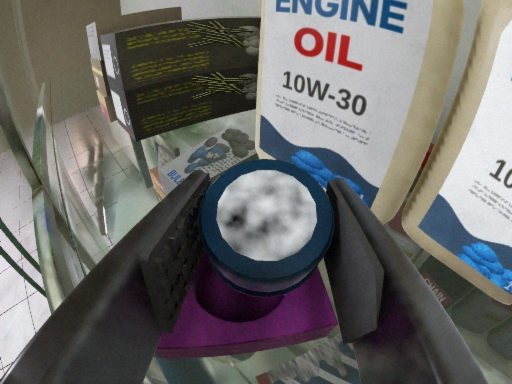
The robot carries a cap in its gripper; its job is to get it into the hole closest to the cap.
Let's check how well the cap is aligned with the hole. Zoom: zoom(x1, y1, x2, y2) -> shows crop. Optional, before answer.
zoom(130, 70, 380, 320)
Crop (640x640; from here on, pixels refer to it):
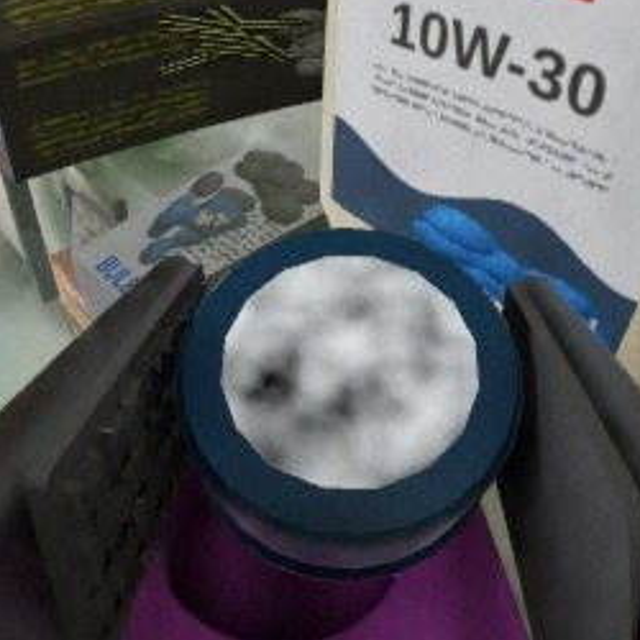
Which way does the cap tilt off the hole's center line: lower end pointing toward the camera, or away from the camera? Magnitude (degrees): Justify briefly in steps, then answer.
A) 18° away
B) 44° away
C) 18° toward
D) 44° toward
If it were straight, the cap would be seen about 37° from end-on
It's seen about 19° from end-on
Its tail end leans 37 - 19 = 18° toward the camera, so its lower end points away from the camera
=> A
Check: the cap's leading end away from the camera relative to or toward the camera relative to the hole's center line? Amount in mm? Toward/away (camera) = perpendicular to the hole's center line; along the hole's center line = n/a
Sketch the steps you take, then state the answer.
Lower end at [345, 437], hole at [279, 525]
Gap along the axis ≈ 24.5 mm
Pushed straight in, it lands at [337, 521]
Its miss has a component of 5.7 px away from the camera
Scale that way ≈ 4.98 px/mm
Offset = 5.7 / 4.98 = 1.1 mm
=> Away, 1.1 mm
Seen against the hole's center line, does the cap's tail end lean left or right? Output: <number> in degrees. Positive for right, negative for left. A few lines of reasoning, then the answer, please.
Lower end at [345, 437]
20 mm back along its center line: [349, 381]
If it were straight, that would be at [353, 336]
The difference has a component of 5.5 px left
At about 8.52 px/mm, that's 5.5 / 8.52 = 0.6 mm
Its tail end leans asin(0.6 / 20) = 2° that way, so its lower end points right
=> -2
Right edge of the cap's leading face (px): [488, 435]
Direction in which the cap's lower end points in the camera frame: [0.01, 0.50, 0.87]
